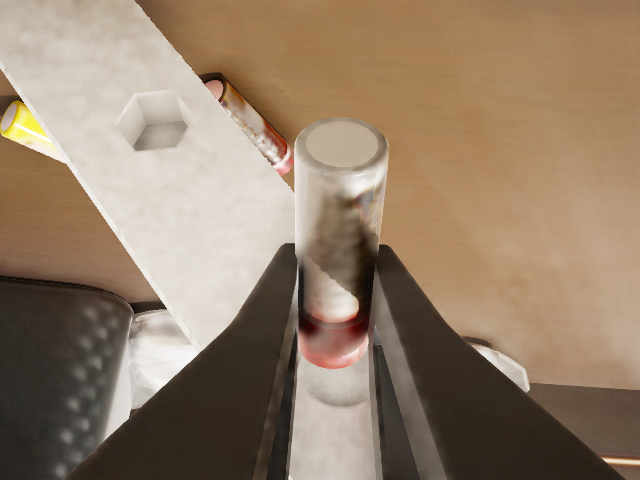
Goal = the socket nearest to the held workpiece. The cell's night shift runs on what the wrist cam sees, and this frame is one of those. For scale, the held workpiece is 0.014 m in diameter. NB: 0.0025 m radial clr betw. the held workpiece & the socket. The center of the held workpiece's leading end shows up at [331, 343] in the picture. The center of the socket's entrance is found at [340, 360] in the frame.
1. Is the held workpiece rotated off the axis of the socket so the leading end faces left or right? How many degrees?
Left, 1 degree

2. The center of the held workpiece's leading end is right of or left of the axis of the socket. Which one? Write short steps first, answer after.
Leading end at [331, 343], socket at [340, 360]
Gap along the axis ≈ 5.6 mm
Pushed straight in, it lands at [331, 351]
Its miss has a component of 9.4 px left
Scale that way ≈ 4.93 px/mm
Offset = 9.4 / 4.93 = 1.9 mm
Final answer: Left

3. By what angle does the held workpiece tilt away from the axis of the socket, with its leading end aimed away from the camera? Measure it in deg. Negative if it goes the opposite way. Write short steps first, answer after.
If it were straight, the held workpiece would be seen about 17° from end-on
It's seen about 36° from end-on
Its back end leans 36 - 17 = 19° farther from the camera, so its leading end points closer to the camera
Final answer: -19

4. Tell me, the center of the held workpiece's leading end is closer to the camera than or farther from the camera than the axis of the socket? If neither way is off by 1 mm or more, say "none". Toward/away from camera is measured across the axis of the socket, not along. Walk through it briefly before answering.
Leading end at [331, 343], socket at [340, 360]
Gap along the axis ≈ 5.6 mm
Pushed straight in, it lands at [331, 351]
Its miss has a component of 7.9 px farther from the camera
Scale that way ≈ 4.8 px/mm
Offset = 7.9 / 4.8 = 1.6 mm
Final answer: Farther
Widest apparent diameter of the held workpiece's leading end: 70 px
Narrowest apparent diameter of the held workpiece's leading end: 57 px
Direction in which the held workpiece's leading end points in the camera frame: [-0.02, 0.69, 0.72]
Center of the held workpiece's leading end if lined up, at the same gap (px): [341, 352]
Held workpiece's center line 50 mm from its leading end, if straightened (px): [333, 235]
